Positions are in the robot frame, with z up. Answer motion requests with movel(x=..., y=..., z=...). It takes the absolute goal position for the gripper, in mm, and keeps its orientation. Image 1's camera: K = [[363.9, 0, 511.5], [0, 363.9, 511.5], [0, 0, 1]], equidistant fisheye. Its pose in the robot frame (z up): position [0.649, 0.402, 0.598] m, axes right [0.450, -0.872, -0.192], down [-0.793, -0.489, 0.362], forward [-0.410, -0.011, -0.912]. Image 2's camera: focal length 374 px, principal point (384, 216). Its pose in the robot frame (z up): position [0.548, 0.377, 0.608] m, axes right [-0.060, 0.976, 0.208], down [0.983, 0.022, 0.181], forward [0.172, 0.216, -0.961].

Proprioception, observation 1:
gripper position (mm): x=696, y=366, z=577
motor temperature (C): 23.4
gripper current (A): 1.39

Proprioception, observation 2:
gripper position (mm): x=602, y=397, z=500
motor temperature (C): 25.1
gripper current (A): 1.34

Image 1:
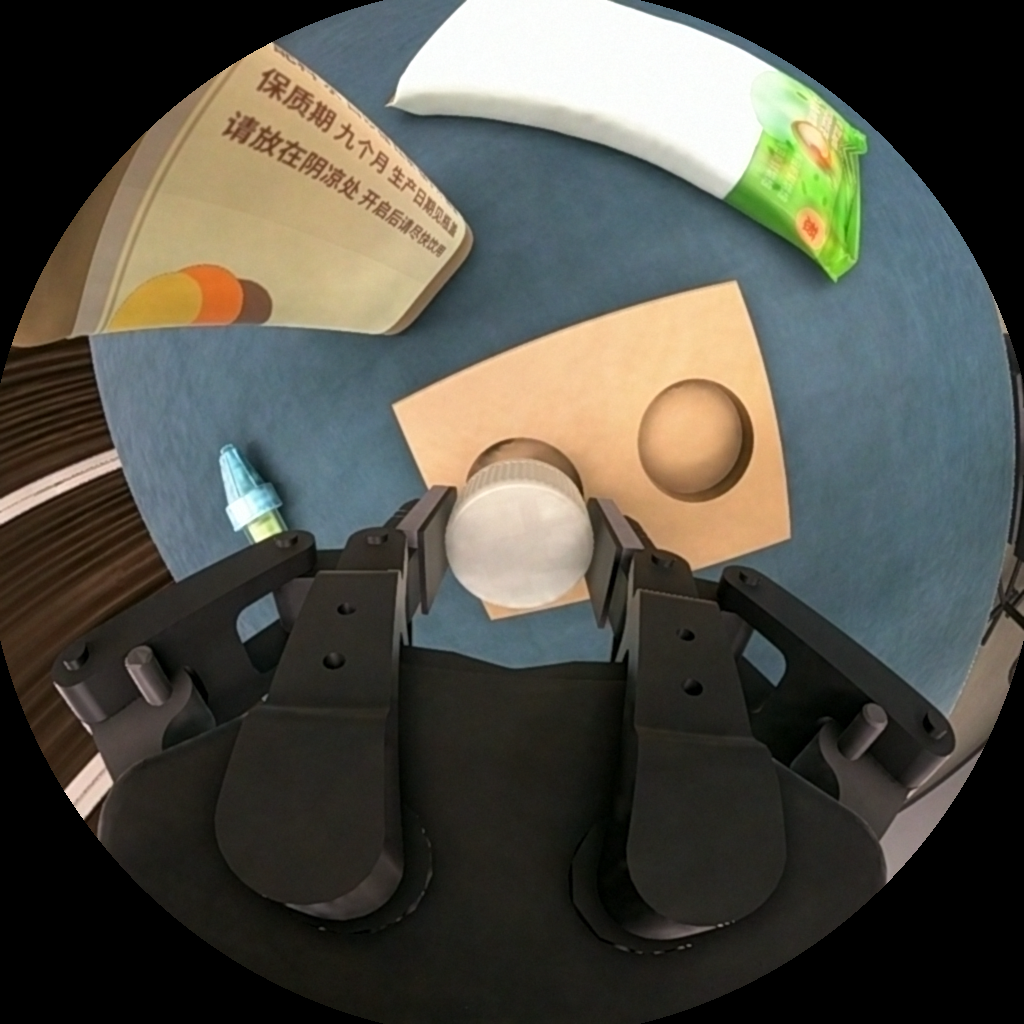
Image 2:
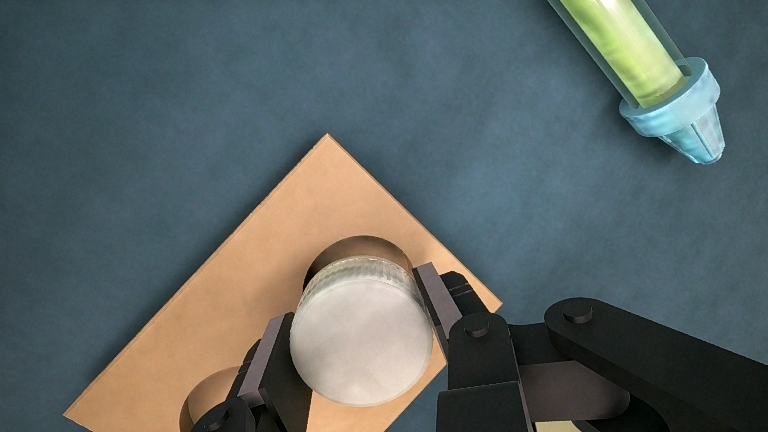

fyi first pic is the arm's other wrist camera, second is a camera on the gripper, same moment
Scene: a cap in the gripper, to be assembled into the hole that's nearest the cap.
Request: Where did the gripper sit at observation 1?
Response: x=696, y=366, z=577

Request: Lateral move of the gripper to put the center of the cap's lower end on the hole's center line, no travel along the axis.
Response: movel(x=602, y=400, z=500)
